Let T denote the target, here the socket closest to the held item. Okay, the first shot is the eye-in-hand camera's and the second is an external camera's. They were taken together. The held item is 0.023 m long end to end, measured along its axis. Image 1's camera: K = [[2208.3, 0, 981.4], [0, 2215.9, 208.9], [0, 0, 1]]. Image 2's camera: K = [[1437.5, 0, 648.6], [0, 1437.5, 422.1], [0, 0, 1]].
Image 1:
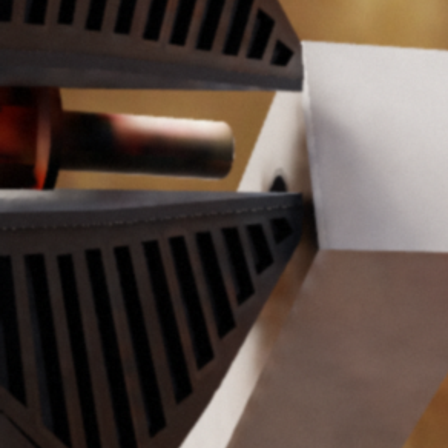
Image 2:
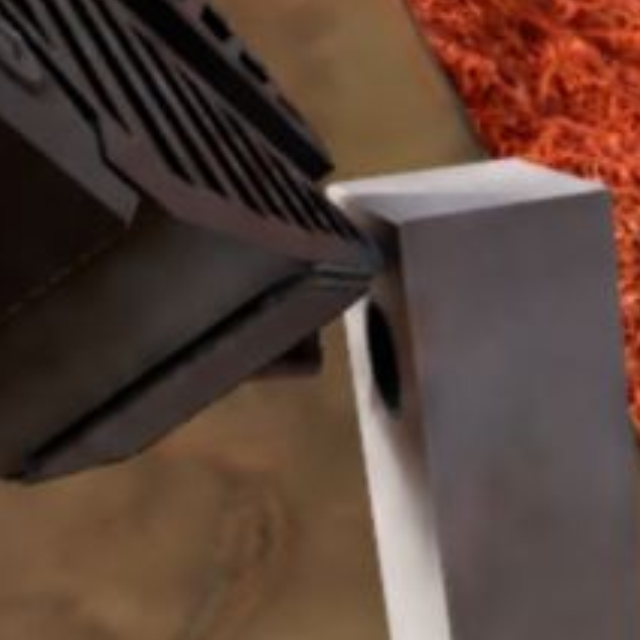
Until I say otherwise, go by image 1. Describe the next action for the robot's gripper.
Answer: Swing the held item's rear end 8° further from the camera, pivoting on its leading end. Move the held item 0.69 cm toward the bottom of the picture and 0.46 cm nearer to the camera. Then slide it straight in.
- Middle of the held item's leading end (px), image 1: (226, 151)
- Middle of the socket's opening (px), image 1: (276, 224)
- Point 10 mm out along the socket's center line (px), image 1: (167, 222)
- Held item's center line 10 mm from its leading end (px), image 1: (121, 146)
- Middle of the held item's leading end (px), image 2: (315, 347)
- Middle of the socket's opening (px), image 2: (382, 357)
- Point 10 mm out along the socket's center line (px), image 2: (268, 379)
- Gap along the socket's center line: 0.39 cm
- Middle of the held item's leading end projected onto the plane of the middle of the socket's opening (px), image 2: (357, 339)
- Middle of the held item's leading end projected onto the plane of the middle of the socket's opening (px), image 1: (268, 153)
